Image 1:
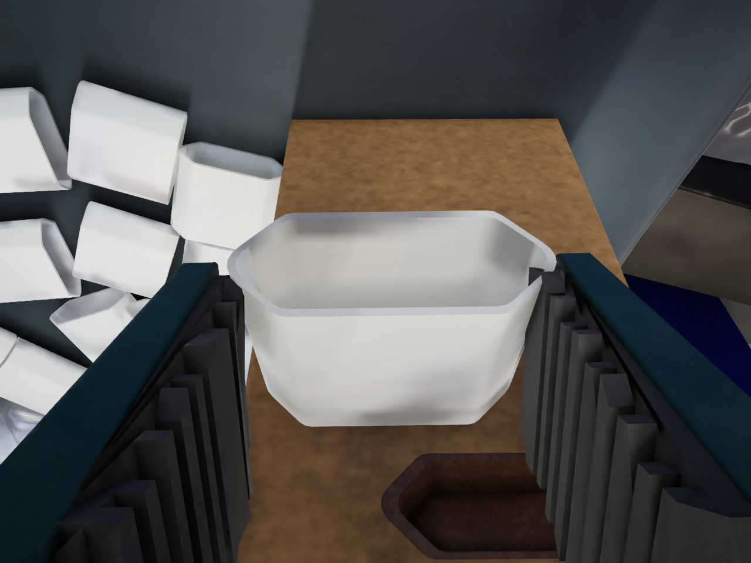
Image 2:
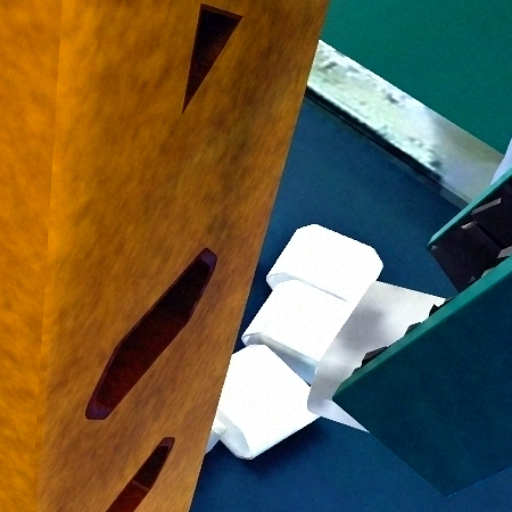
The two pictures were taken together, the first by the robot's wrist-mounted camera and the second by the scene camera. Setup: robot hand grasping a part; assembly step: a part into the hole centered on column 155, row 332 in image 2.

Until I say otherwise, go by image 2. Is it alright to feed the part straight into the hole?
No. Swing the part's tail end 10 deg toward the bottom of the picture and 10 deg away from the viewer, pivoting on its leading end. Shift the part 13.9 mm toward the bottom of the picture and 16.8 mm toward the viewer. Then slide it straight in.
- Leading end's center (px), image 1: (388, 383)
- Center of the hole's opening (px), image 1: (512, 502)
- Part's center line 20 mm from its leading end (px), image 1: (390, 313)
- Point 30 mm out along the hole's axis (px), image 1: (540, 392)
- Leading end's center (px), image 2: (345, 344)
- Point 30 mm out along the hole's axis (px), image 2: (306, 413)
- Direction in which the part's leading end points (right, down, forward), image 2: [-0.83, -0.27, 0.48]
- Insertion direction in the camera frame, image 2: [-0.83, -0.46, 0.31]
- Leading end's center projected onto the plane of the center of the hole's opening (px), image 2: (211, 276)
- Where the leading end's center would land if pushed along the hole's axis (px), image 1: (386, 487)
